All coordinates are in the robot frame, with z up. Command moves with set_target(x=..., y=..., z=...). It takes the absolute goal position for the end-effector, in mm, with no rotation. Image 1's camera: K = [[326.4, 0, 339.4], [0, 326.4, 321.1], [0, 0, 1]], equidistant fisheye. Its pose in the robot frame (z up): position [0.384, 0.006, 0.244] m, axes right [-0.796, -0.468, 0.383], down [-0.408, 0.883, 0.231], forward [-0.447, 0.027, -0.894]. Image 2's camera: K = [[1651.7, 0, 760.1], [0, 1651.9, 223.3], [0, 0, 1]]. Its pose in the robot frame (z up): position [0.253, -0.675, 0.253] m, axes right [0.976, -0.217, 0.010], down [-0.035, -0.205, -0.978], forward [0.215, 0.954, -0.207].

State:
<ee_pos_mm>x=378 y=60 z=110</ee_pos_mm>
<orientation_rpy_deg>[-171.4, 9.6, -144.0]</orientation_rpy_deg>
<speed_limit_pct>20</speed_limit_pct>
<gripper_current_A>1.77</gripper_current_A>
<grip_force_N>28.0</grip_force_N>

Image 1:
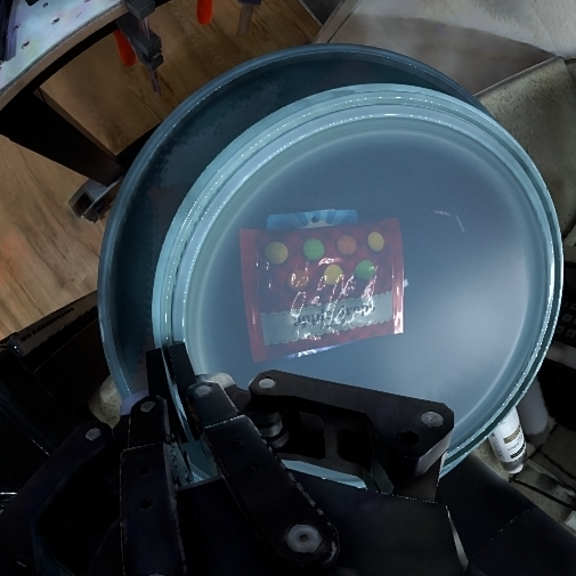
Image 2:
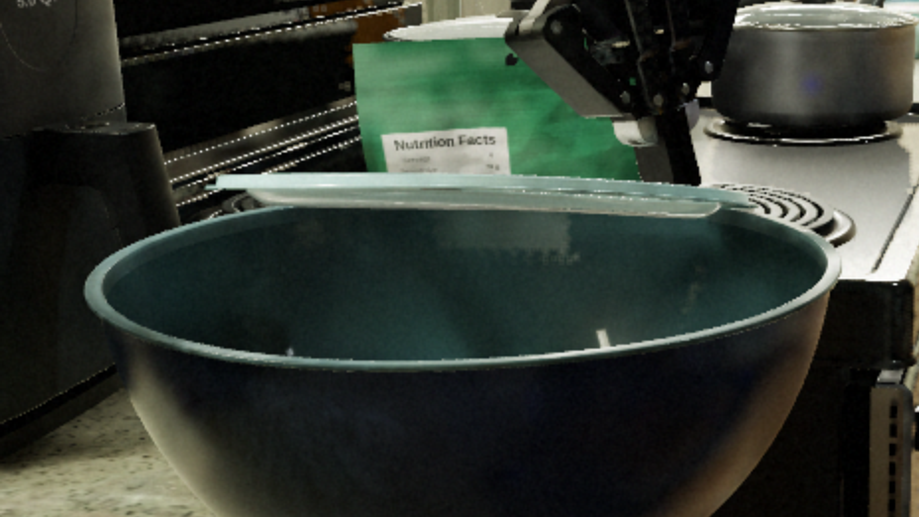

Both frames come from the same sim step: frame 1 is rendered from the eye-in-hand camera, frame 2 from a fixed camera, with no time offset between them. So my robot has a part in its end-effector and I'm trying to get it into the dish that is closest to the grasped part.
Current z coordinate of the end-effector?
110 mm
